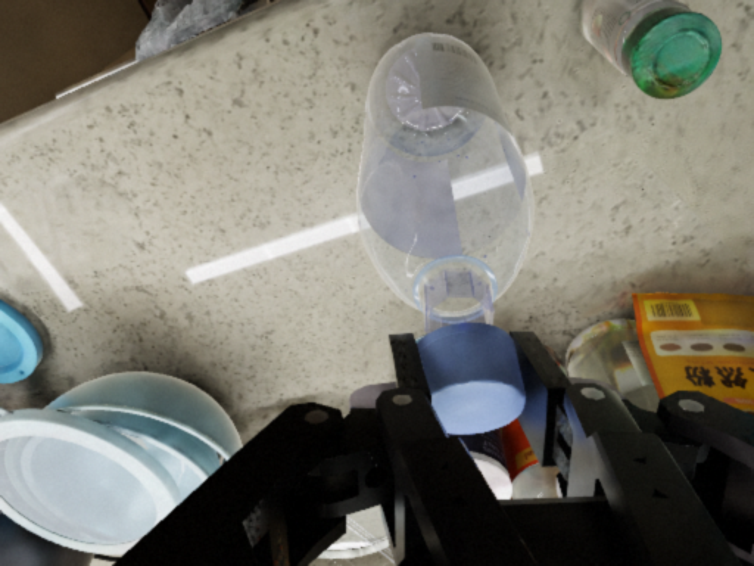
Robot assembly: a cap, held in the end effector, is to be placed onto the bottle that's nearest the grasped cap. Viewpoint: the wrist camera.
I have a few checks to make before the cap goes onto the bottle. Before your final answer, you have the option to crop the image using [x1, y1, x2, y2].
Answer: [350, 190, 660, 500]
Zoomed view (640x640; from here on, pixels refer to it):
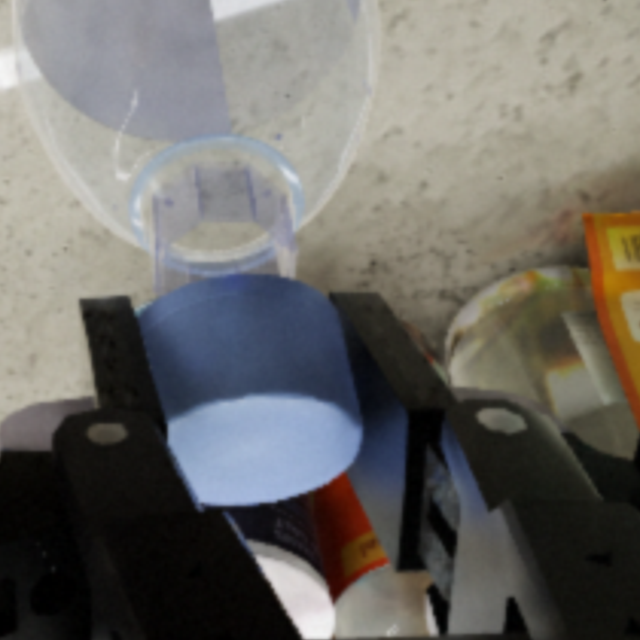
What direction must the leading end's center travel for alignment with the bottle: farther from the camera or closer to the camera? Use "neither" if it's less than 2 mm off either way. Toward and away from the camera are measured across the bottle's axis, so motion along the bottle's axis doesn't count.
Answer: farther
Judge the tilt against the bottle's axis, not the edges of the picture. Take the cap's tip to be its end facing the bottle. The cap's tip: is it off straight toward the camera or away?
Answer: Toward, by 13°.
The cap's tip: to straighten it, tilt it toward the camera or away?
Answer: Away, by 13°.
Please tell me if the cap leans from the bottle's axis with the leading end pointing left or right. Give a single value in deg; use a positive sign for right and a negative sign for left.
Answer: -1
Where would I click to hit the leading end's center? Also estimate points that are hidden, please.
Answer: (232, 338)
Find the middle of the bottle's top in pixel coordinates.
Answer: (224, 271)
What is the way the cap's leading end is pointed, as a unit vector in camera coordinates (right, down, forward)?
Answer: [-0.03, -0.74, 0.67]
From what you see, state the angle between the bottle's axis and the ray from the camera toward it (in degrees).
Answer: 40 degrees
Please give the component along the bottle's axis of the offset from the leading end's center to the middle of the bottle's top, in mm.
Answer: 26.8 mm
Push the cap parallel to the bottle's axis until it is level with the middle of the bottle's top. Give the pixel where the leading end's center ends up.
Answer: (217, 222)
